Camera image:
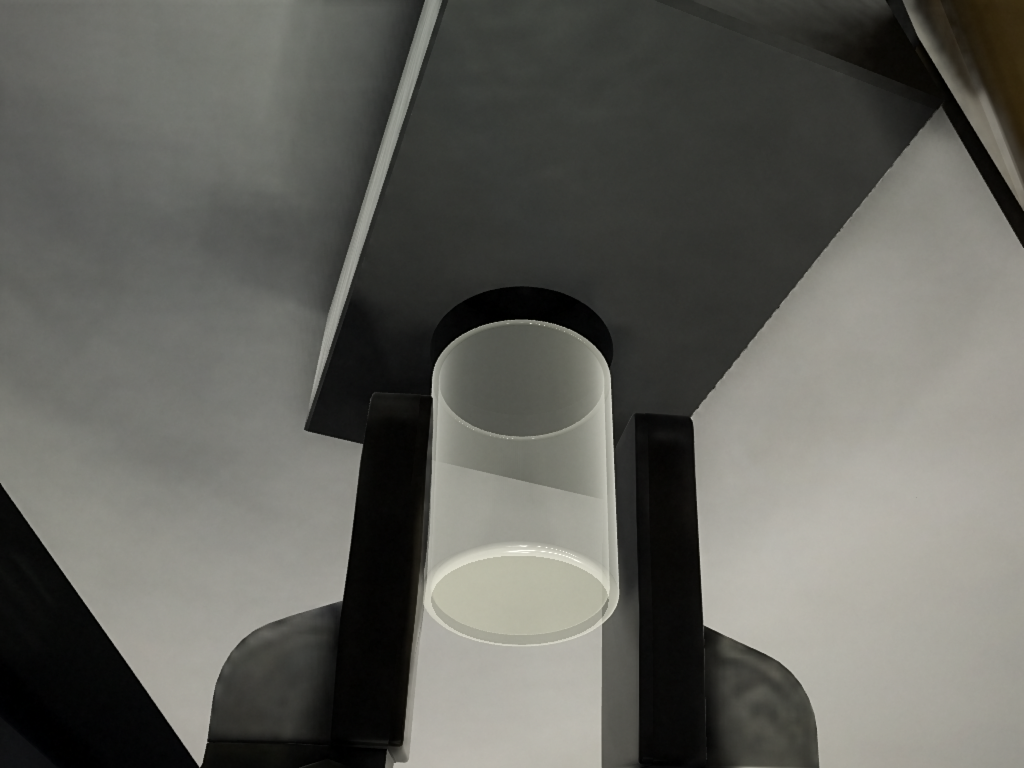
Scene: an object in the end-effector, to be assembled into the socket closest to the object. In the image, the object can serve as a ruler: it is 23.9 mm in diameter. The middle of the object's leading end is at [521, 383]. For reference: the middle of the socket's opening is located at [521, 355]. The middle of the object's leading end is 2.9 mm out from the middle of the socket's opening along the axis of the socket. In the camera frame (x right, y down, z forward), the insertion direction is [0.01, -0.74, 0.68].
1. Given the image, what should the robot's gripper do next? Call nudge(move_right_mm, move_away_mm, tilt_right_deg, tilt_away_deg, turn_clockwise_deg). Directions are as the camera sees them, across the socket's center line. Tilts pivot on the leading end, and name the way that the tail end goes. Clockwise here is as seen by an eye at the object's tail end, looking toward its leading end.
nudge(0.0, -2.3, 0, 0, 0)
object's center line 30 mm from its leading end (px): [520, 578]
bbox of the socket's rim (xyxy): [429, 287, 613, 414]
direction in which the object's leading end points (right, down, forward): [0.01, -0.73, 0.68]
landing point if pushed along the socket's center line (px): [521, 367]
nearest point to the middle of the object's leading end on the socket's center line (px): [521, 371]
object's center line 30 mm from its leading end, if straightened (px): [521, 579]
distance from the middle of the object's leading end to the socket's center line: 2.3 mm
